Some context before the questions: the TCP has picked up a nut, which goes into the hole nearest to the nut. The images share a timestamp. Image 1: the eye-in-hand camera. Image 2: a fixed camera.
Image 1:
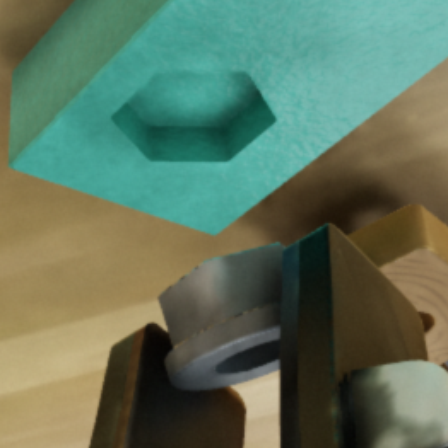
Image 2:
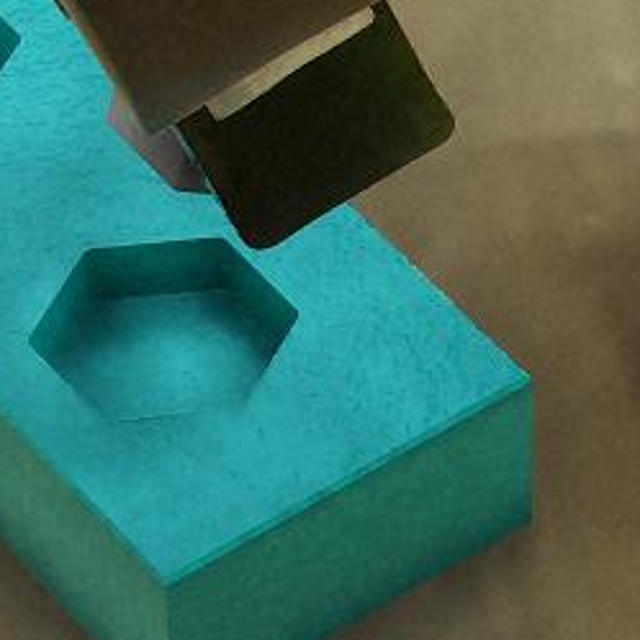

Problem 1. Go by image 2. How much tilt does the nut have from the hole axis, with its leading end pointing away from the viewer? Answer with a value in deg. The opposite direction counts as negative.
-8.8
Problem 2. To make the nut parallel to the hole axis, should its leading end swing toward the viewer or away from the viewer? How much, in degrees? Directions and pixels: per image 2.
away, 8.8°
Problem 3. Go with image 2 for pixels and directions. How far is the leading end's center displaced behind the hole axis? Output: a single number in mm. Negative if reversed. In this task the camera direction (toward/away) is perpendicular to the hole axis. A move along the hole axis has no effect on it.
0.9
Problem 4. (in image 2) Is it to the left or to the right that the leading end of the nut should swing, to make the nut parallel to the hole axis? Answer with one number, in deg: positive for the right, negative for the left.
13.2
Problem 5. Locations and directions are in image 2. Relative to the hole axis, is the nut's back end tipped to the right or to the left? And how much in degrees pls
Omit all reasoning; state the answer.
right, 13.2°
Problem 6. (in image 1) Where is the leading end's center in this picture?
(230, 276)
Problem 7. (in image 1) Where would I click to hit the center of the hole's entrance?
(194, 119)
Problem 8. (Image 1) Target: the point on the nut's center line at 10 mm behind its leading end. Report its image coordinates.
(253, 345)
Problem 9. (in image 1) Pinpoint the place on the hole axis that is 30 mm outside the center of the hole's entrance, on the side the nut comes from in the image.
(213, 298)
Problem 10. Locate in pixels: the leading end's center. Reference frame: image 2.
(221, 135)
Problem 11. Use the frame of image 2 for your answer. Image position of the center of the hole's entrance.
(163, 327)
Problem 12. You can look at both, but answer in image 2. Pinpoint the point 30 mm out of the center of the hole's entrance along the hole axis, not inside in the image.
(149, 98)
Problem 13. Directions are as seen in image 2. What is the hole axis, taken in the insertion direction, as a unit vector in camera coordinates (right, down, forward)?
[0.06, 0.71, 0.70]
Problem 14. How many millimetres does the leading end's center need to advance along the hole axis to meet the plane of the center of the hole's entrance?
23.9 mm
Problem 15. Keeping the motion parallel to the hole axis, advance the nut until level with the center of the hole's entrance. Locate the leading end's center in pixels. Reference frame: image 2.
(230, 317)
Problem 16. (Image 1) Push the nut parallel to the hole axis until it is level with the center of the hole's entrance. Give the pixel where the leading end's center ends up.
(213, 140)
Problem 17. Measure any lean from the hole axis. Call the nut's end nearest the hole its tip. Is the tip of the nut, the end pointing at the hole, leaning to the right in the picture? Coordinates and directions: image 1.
No
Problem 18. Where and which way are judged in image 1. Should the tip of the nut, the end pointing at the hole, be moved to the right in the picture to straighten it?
Yes
